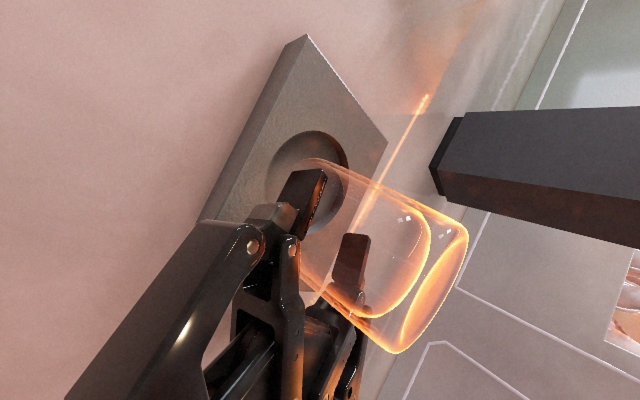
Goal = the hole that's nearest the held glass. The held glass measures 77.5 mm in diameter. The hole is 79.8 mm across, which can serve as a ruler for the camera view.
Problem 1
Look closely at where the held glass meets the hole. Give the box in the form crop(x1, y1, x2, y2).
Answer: crop(240, 20, 570, 350)
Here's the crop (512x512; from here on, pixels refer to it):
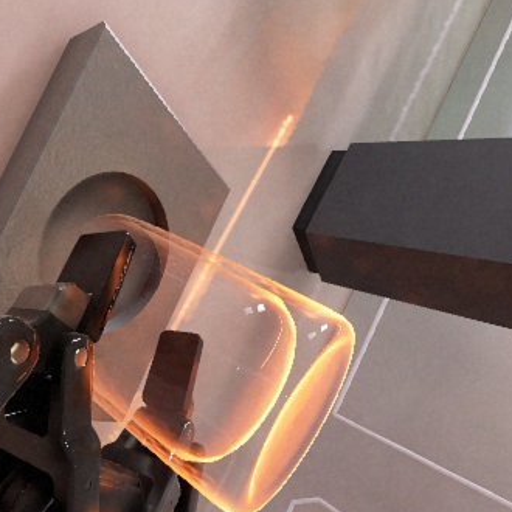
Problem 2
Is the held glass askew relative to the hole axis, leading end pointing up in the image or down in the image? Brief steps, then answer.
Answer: Leading end at [105, 294]
50 mm back along its center line: [182, 344]
If it were straight, that would be at [186, 335]
The difference has a component of 10.2 px down in the image
At about 2.71 px/mm, that's 10.2 / 2.71 = 3.8 mm
Its tail end leans asin(3.8 / 50) = 4° that way, so its leading end points up in the image
Answer: up
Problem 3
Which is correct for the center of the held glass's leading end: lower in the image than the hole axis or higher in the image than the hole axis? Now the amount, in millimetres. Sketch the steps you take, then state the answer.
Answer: Leading end at [105, 294], hole at [113, 257]
Gap along the axis ≈ 3.3 mm
Pushed straight in, it lands at [101, 292]
Its miss has a component of 36.5 px down in the image
Scale that way ≈ 2.05 px/mm
Offset = 36.5 / 2.05 = 17.8 mm
Answer: lower, 17.8 mm
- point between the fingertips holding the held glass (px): [157, 281]
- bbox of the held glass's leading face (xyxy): [28, 214, 162, 365]
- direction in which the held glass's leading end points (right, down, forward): [-0.62, -0.34, 0.71]
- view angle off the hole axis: 41°
